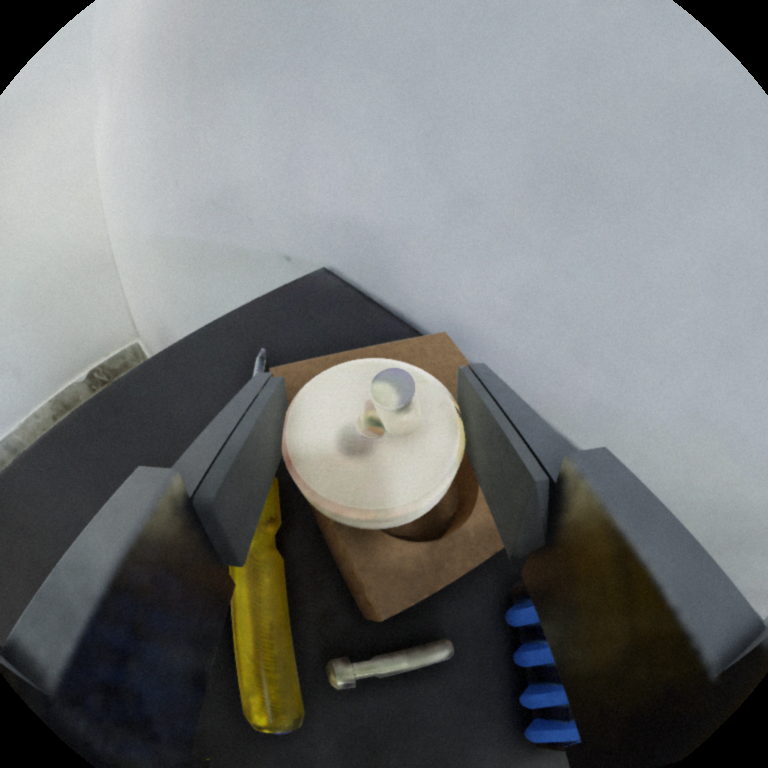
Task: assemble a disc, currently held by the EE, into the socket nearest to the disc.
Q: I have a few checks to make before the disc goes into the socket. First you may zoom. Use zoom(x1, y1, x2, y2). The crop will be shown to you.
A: zoom(40, 180, 500, 640)
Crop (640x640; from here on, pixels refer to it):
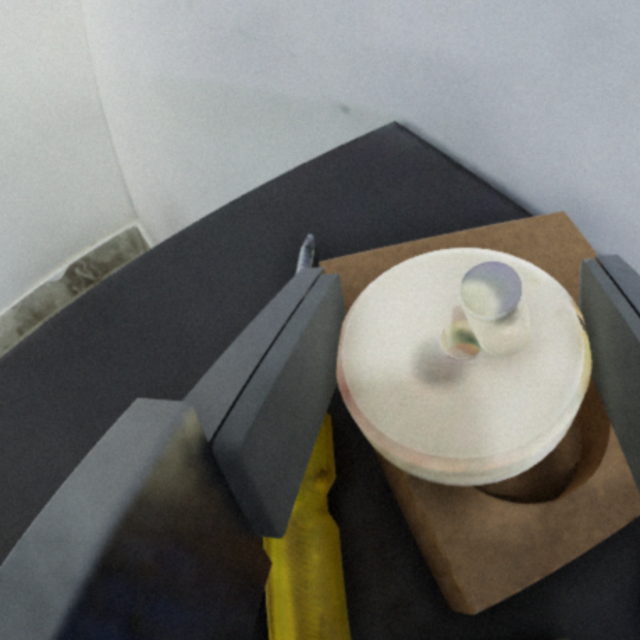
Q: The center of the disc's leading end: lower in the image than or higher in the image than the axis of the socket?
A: Lower
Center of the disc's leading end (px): [464, 375]
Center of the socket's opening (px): [523, 407]
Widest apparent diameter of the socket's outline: 193 px
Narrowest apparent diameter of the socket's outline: 169 px
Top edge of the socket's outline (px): [518, 326]
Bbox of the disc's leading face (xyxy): [352, 284, 578, 488]
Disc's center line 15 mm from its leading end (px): [461, 329]
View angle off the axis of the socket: 30 deg
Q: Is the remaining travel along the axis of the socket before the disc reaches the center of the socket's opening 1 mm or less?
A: No
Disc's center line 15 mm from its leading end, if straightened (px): [486, 331]
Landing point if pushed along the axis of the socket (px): [447, 409]
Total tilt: 14 deg
